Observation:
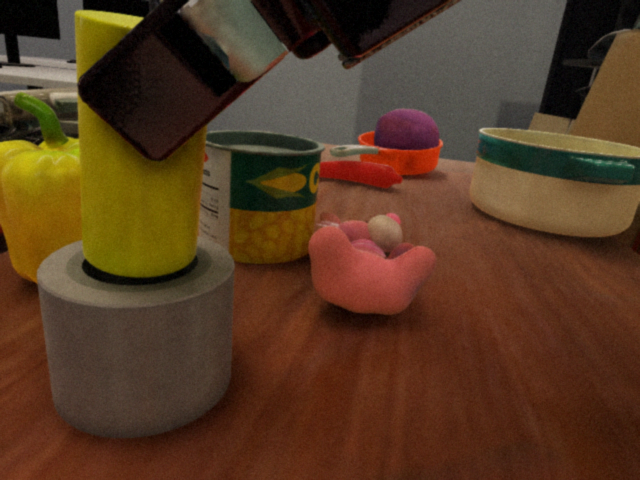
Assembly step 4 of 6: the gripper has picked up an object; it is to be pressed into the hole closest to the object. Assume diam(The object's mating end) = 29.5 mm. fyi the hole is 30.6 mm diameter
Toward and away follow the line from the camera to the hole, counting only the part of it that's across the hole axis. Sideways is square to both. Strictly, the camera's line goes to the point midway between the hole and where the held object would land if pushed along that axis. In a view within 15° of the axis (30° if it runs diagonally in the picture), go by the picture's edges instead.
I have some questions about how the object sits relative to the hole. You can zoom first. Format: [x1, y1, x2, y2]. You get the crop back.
[0, 70, 240, 310]
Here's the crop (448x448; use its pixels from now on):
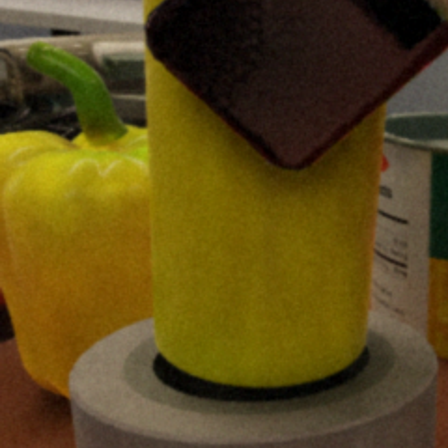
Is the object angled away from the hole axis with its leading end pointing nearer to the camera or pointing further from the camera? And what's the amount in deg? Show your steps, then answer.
Leading end at (264, 335)
20 mm back along its center line: (267, 210)
If it were straight, that would be at (259, 204)
The difference has a component of 4.7 px nearer to the camera
At about 1.77 px/mm, that's 4.7 / 1.77 = 2.7 mm
Its tail end leans asin(2.7 / 20) = 8° that way, so its leading end points further from the camera
=> 8° further
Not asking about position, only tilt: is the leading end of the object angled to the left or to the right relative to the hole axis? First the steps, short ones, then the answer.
Leading end at (264, 335)
20 mm back along its center line: (267, 210)
If it were straight, that would be at (259, 204)
The difference has a component of 8.3 px to the right
At about 7.63 px/mm, that's 8.3 / 7.63 = 1.1 mm
Its tail end leans asin(1.1 / 20) = 3° that way, so its leading end points to the left
=> left
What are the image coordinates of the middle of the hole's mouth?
(265, 356)
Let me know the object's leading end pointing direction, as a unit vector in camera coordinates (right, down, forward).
[-0.19, 0.88, 0.44]
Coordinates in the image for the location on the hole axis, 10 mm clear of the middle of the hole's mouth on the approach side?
(263, 294)
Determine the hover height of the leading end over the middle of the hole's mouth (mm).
3.6
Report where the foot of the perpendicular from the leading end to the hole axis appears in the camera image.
(264, 334)
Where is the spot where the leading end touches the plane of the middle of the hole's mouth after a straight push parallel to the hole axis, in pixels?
(265, 357)
